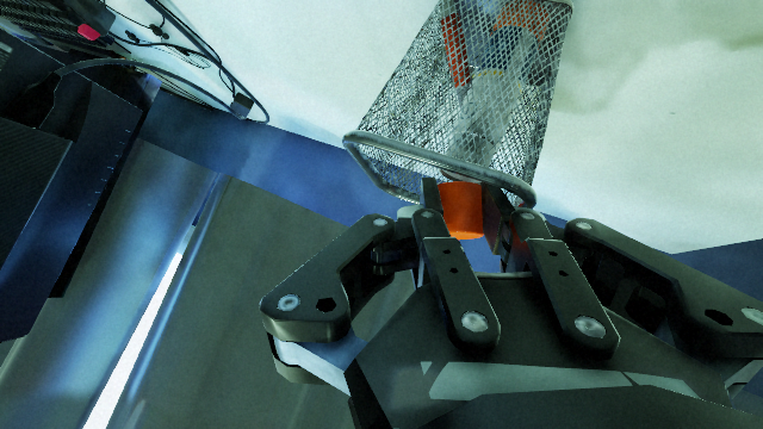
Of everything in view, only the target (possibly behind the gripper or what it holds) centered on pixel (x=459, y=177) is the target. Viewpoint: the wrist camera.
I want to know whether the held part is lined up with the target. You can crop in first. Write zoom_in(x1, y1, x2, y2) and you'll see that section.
zoom_in(390, 130, 510, 250)
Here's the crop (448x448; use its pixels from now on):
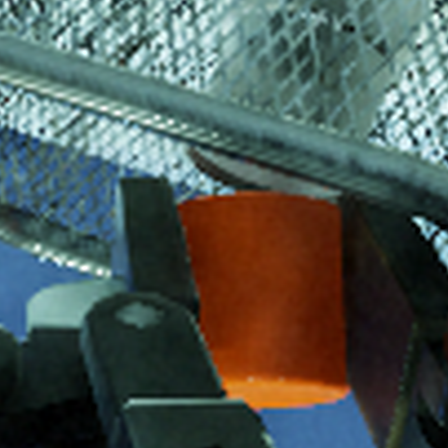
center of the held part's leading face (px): [244, 220]
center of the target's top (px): [260, 176]
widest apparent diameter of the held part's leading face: 196 px
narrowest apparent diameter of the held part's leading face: 54 px
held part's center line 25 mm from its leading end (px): [249, 395]
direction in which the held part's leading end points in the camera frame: [0.02, -0.98, 0.21]
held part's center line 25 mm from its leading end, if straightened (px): [179, 383]
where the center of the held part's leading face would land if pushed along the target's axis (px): [259, 181]
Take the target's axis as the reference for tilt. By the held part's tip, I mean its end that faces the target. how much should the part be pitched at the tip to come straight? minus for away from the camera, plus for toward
+2.4°
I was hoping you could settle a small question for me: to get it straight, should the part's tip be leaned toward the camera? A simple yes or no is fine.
Yes
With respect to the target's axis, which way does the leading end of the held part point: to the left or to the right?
left
